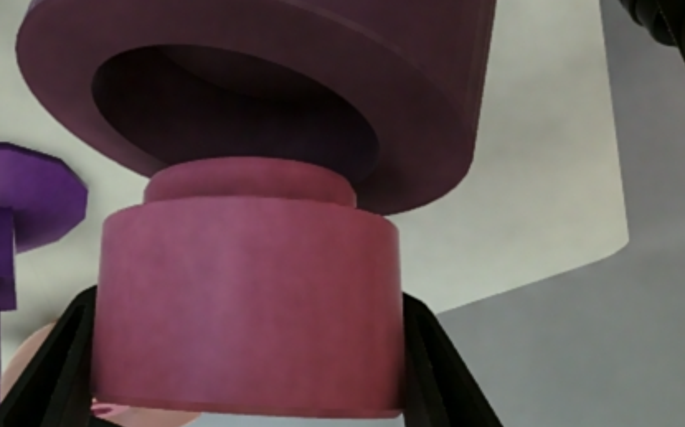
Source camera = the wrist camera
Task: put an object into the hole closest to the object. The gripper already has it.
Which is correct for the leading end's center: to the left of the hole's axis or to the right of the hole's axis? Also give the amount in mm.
right, 8.6 mm
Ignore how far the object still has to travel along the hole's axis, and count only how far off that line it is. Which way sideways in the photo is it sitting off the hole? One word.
right
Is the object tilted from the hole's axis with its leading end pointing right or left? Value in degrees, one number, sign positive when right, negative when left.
-14
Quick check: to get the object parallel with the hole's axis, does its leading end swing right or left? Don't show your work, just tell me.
right
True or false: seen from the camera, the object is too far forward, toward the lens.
False
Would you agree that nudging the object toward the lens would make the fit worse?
No
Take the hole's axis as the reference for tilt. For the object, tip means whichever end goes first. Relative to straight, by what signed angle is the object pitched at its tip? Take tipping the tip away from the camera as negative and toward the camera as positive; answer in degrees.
+4°
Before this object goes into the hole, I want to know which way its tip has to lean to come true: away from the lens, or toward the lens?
Away from the lens
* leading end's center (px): (247, 188)
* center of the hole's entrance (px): (230, 132)
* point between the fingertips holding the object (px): (245, 305)
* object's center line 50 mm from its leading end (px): (243, 381)
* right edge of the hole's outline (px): (373, 171)
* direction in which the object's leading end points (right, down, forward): [0.05, -0.96, 0.27]
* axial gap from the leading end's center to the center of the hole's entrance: 11.3 mm
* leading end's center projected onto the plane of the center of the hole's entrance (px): (258, 151)
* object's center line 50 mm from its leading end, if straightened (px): (197, 373)
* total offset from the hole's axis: 11.3 mm
